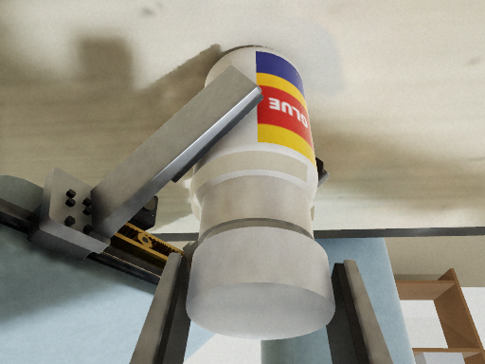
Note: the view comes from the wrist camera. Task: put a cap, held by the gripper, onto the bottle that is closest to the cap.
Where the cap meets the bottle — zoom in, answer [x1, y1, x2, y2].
[160, 164, 360, 364]
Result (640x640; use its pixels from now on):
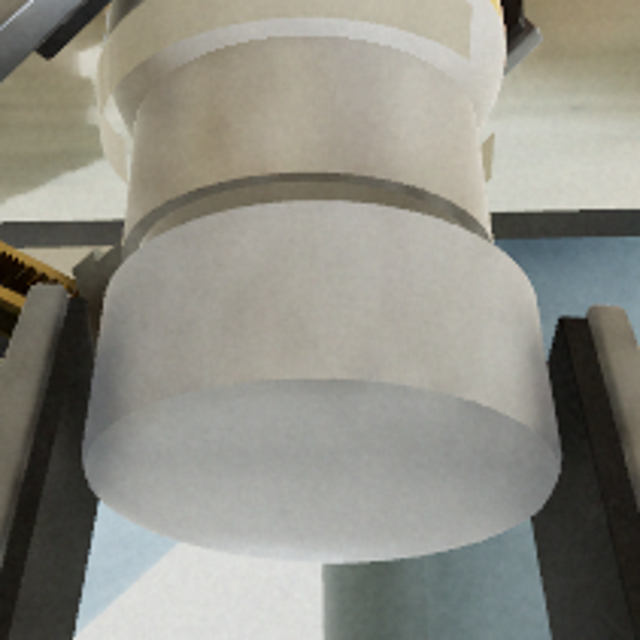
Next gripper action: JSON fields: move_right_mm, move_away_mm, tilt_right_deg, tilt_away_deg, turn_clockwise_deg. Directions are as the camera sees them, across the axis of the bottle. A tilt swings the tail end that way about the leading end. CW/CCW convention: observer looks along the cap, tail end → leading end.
{"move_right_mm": -1.4, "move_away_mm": -0.9, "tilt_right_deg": 0, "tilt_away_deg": 6, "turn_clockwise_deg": 0}
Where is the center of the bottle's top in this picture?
(306, 268)
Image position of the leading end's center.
(318, 324)
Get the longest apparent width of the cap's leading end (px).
434
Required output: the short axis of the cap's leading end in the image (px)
215
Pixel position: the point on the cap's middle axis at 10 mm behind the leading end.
(318, 402)
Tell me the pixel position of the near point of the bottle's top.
(304, 173)
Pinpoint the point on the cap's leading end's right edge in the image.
(535, 326)
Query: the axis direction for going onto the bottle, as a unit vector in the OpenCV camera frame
[0.02, -0.80, 0.60]
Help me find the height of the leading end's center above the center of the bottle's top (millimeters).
7.0
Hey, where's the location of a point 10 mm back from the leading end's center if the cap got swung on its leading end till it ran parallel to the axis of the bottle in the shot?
(319, 406)
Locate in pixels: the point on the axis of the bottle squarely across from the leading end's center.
(306, 321)
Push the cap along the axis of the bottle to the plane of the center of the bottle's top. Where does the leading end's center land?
(317, 271)
